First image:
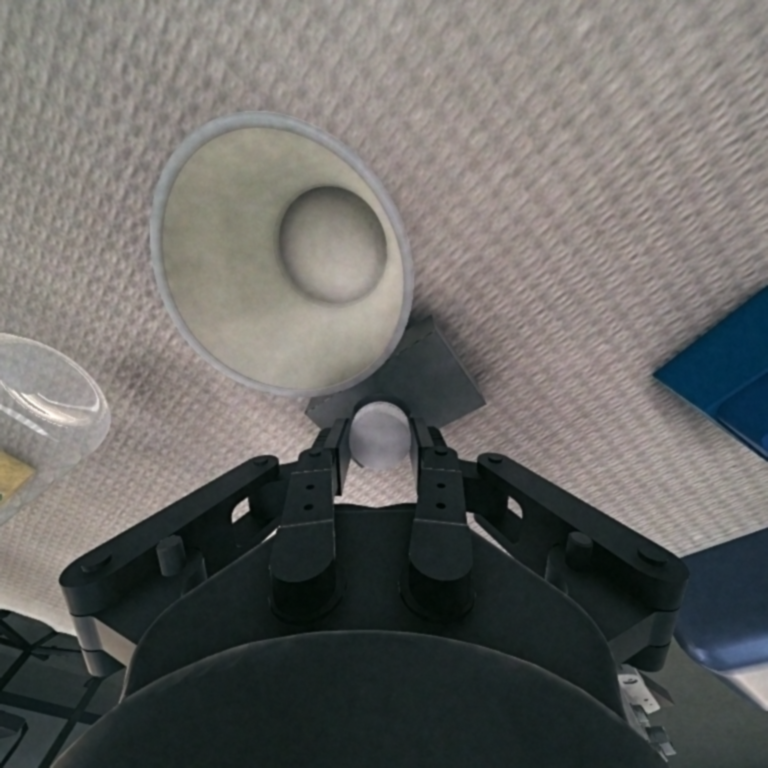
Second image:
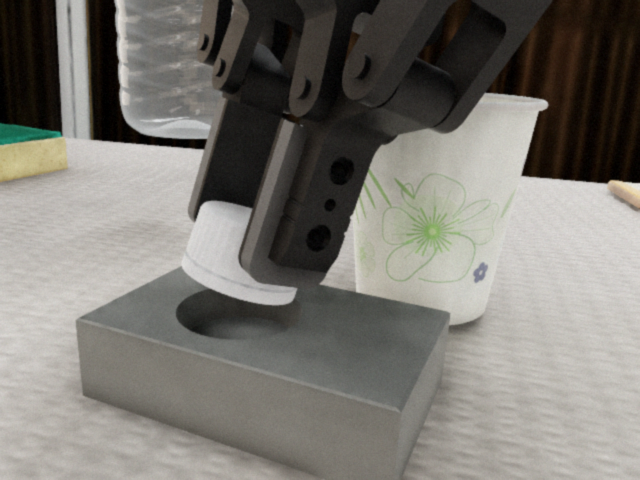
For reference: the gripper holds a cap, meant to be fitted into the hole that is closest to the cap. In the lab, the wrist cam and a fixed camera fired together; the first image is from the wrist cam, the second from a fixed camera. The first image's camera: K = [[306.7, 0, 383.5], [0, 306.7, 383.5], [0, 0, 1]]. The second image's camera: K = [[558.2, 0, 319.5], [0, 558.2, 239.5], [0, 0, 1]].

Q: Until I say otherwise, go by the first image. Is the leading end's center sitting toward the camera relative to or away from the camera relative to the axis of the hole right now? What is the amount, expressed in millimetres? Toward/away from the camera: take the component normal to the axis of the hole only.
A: Away, 0.4 mm
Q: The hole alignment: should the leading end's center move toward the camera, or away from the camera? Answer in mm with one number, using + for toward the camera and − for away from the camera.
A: 0.4
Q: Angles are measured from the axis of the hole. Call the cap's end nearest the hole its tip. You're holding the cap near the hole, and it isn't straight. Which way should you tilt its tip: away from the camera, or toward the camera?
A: toward
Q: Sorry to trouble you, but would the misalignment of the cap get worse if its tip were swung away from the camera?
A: Yes
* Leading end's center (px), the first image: (380, 429)
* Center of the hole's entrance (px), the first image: (381, 419)
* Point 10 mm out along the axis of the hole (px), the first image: (380, 430)
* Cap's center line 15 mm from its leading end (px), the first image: (379, 440)
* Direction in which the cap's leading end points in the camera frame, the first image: [0.01, -0.21, 0.98]
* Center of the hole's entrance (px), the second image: (240, 309)
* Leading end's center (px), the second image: (238, 280)
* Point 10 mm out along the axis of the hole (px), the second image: (240, 276)
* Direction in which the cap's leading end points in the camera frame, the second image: [-0.33, 0.93, 0.17]
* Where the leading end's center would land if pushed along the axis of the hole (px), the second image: (238, 309)
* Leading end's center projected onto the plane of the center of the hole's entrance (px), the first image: (381, 419)
